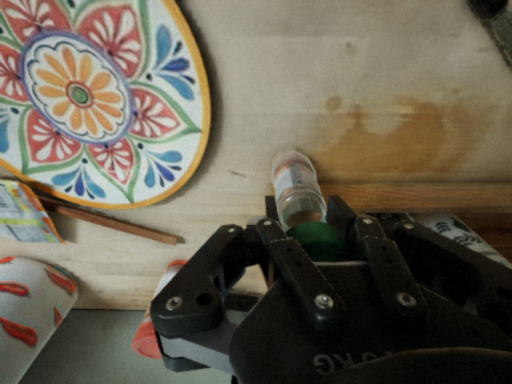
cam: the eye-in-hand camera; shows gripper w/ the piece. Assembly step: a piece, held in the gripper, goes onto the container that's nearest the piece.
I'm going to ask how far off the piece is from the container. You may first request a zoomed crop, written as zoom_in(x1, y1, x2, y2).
zoom_in(230, 110, 400, 280)
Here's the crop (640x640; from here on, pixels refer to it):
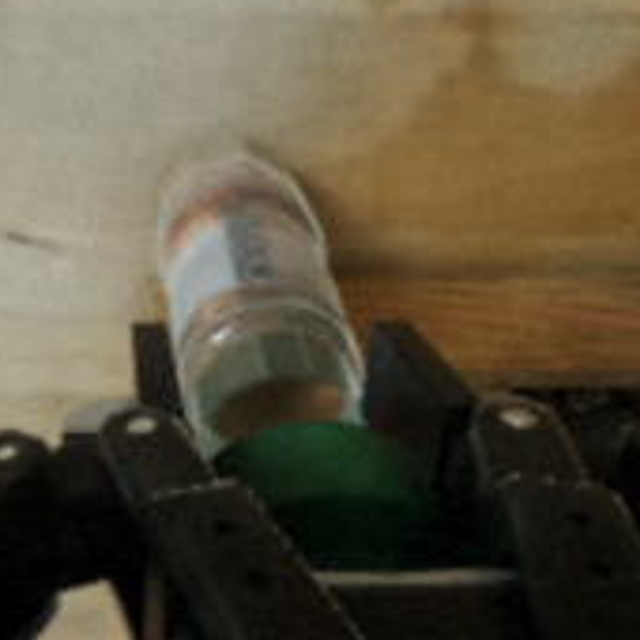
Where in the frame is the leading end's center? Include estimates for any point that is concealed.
(302, 513)
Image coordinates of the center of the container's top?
(283, 439)
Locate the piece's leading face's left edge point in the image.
(182, 537)
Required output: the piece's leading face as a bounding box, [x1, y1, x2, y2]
[179, 418, 428, 593]
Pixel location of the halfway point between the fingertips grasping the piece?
(263, 363)
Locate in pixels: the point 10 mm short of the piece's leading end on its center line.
(314, 562)
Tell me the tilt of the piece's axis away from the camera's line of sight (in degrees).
48°
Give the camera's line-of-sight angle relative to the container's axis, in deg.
42°
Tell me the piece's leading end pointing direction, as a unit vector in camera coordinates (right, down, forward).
[0.01, -0.55, 0.84]
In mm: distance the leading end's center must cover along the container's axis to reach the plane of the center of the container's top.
33.5 mm
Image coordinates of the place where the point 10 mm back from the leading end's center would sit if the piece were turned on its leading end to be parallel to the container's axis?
(314, 561)
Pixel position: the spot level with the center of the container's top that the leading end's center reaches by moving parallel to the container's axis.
(270, 386)
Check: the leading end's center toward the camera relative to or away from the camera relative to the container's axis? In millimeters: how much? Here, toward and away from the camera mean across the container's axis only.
toward, 14.0 mm
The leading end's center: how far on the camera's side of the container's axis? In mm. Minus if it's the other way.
14.0
